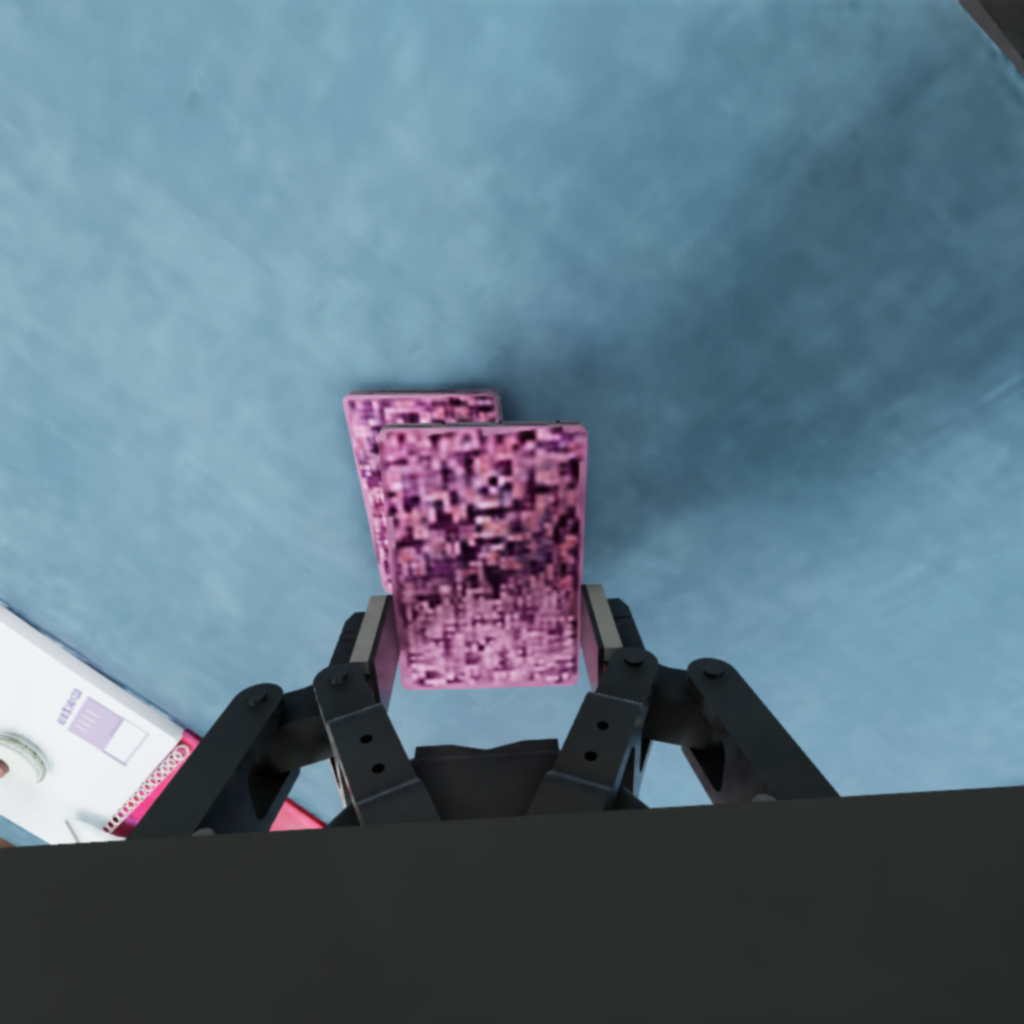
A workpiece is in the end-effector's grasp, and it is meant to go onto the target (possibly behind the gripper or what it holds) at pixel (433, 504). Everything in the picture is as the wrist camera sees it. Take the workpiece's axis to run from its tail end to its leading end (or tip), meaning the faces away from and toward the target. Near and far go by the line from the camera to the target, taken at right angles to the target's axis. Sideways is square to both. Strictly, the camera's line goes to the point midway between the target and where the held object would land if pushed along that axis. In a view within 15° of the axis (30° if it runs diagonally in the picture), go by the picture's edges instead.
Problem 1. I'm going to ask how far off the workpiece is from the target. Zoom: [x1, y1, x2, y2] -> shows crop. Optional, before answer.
[240, 220, 820, 800]
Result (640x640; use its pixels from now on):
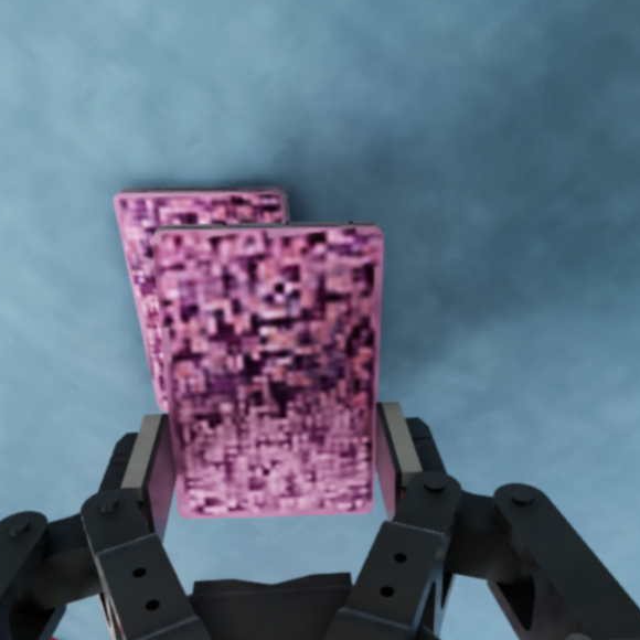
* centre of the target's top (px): (213,314)
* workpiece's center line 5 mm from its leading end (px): (272,384)
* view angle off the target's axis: 35°
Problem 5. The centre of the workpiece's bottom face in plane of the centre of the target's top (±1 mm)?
no
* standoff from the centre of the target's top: 44.6 mm
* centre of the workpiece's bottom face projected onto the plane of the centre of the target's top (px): (304,304)
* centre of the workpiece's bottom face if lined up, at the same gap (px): (166,384)
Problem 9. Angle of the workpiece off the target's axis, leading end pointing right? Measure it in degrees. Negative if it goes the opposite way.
-9
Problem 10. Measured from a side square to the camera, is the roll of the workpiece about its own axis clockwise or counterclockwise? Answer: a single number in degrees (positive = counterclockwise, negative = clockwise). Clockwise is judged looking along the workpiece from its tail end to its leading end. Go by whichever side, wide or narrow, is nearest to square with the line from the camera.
2
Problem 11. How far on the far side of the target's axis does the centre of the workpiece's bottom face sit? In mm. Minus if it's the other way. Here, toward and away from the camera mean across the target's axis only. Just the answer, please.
-22.0
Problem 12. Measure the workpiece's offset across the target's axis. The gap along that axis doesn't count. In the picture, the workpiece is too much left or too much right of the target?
Too much right
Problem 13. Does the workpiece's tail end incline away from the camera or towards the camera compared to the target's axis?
towards
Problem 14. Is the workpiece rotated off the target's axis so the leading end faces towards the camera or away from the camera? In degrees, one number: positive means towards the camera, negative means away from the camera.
-13
